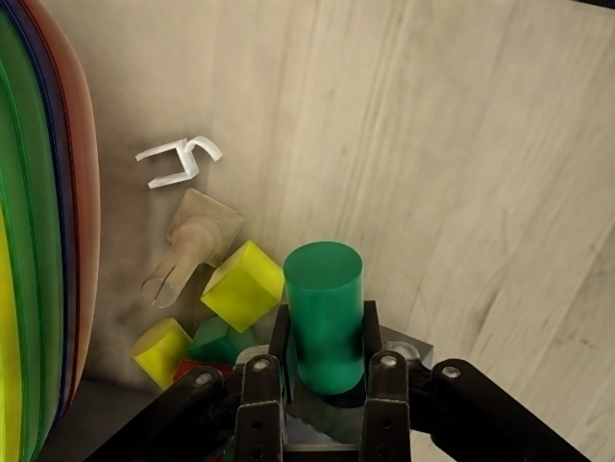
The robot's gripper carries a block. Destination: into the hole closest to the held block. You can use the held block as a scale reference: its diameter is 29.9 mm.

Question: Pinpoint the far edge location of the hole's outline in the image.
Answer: (345, 356)
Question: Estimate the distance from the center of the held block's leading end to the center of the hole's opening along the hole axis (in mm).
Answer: 4.4
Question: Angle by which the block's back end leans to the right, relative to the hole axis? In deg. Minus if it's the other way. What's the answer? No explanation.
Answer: -2.6
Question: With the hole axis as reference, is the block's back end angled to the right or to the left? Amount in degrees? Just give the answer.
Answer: 2.6° left
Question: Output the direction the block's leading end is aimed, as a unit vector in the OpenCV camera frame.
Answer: [0.09, 0.83, 0.56]
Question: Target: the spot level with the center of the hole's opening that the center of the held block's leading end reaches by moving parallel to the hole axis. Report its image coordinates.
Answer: (331, 373)
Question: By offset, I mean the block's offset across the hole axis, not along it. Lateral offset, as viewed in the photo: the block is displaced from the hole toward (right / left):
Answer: Left
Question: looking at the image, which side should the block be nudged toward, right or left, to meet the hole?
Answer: right
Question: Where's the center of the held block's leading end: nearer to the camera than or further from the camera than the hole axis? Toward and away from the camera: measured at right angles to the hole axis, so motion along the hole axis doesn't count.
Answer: Further
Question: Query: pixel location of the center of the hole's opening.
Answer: (345, 380)
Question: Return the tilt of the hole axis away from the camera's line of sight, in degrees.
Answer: 46.5
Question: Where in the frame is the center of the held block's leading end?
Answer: (331, 366)
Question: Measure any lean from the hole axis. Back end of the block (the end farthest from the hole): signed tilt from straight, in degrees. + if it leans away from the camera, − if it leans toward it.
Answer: -10.6°
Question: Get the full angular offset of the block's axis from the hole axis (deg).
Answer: 10.9
